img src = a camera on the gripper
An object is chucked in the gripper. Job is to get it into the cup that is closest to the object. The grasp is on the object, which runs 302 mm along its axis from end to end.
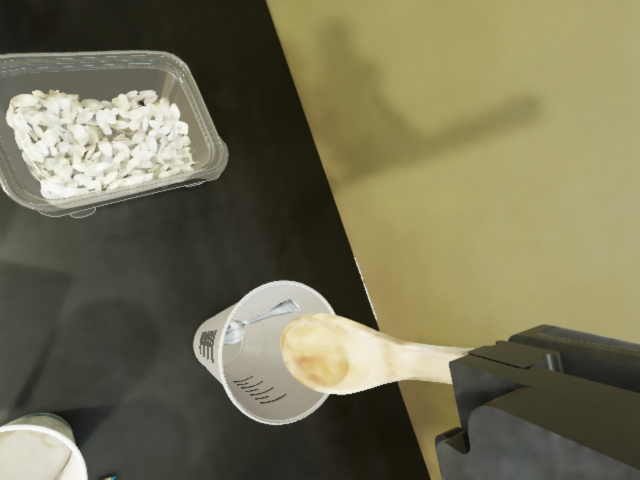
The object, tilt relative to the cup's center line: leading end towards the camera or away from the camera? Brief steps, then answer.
If it were straight, the object would be seen about 26° from end-on
It's seen about 34° from end-on
Its tail end leans 34 - 26 = 8° away from the camera, so its leading end points towards the camera
Answer: towards
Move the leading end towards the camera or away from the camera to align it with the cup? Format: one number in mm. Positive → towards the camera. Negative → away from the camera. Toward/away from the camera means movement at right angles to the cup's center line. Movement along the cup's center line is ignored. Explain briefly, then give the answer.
Leading end at (284, 350), cup at (287, 348)
Gap along the axis ≈ 11.2 mm
Pushed straight in, it lands at (277, 349)
Its miss has a component of 9.7 px towards the camera
Scale that way ≈ 1.27 px/mm
Offset = 9.7 / 1.27 = 7.6 mm
Answer: -7.6
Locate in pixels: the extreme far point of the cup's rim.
(341, 355)
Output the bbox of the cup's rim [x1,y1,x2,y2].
[222, 283, 341, 420]
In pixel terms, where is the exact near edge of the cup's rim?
(223, 341)
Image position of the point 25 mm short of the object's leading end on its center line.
(306, 353)
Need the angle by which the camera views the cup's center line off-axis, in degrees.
26
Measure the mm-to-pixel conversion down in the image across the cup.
1.5
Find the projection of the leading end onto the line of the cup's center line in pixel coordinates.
(294, 349)
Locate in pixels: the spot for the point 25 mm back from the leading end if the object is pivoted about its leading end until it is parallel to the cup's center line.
(301, 352)
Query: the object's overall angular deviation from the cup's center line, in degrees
8
